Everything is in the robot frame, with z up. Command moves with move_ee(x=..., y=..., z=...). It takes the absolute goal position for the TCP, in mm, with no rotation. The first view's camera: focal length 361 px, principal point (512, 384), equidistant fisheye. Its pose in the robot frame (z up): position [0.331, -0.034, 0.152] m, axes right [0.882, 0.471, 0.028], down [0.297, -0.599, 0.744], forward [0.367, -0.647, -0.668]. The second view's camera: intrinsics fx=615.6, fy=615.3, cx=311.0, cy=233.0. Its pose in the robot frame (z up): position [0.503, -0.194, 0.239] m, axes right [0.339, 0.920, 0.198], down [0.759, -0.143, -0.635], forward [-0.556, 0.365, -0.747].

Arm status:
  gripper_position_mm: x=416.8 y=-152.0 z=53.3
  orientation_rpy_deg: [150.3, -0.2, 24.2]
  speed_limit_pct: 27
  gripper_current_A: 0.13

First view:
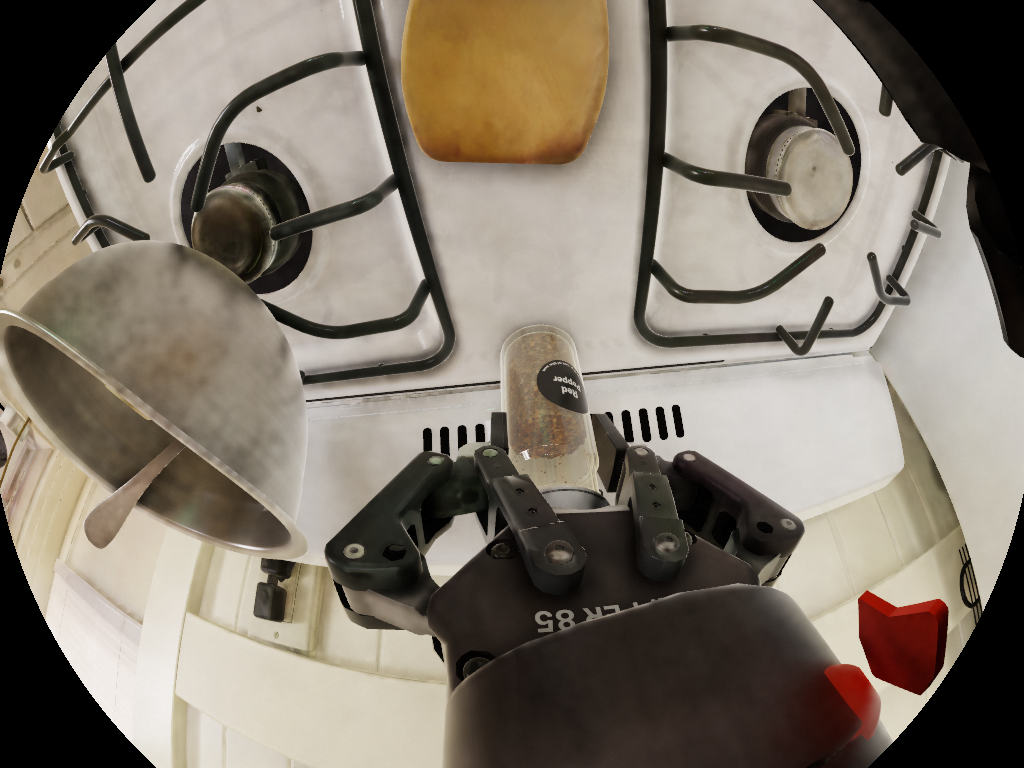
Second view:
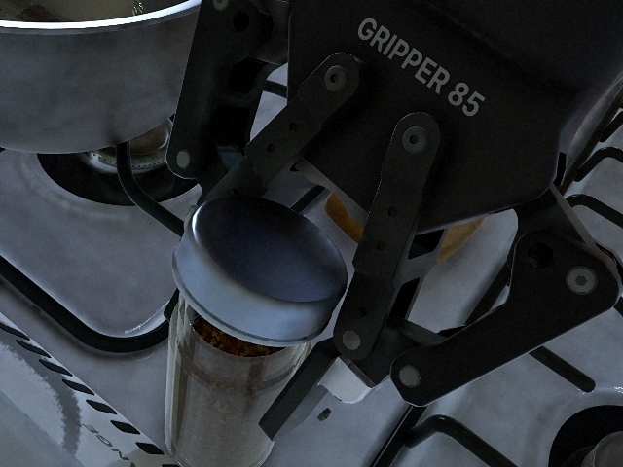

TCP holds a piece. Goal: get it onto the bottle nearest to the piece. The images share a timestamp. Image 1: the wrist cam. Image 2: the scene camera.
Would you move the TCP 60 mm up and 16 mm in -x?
move_ee(x=400.8, y=-152.0, z=113.3)
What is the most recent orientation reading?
[150.3, -0.2, 24.2]
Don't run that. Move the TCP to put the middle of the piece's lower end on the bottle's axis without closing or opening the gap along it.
move_ee(x=416.3, y=-152.2, z=53.3)
